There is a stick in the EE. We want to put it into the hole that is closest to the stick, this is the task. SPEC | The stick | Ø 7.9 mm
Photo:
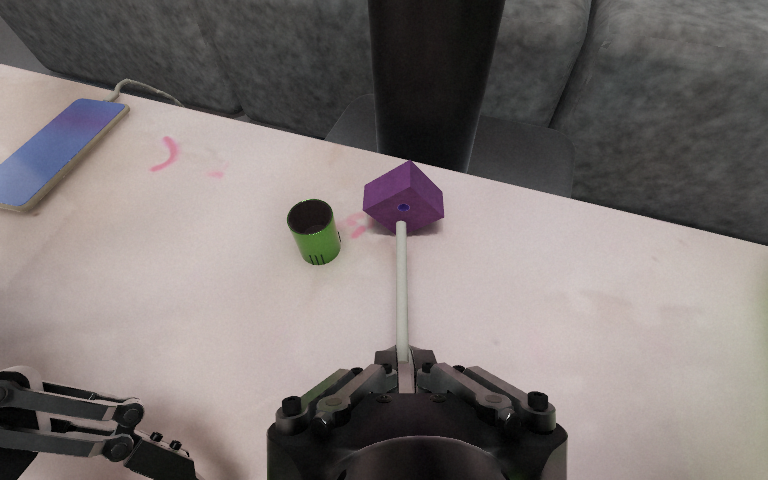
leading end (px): (401, 223)
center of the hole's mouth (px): (403, 207)
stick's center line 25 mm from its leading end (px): (401, 251)
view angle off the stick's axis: 55 degrees
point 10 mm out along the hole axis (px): (403, 217)
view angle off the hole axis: 51 degrees
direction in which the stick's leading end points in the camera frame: [0.02, -0.84, 0.54]
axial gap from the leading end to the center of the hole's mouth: 12.9 mm

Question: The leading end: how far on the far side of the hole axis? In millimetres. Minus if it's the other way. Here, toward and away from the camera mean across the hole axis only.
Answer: 3.2

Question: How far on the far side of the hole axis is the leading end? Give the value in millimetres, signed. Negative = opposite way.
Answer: 3.2

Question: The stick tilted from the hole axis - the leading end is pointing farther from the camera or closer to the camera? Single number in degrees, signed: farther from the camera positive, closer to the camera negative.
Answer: -1

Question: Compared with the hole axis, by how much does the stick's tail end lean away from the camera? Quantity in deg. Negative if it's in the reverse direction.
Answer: 1

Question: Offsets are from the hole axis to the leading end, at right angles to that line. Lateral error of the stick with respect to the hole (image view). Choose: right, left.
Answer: Left

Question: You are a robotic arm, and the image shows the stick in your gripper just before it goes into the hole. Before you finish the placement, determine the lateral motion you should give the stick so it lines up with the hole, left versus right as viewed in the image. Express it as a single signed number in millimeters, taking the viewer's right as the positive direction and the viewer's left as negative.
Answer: +1.9 mm
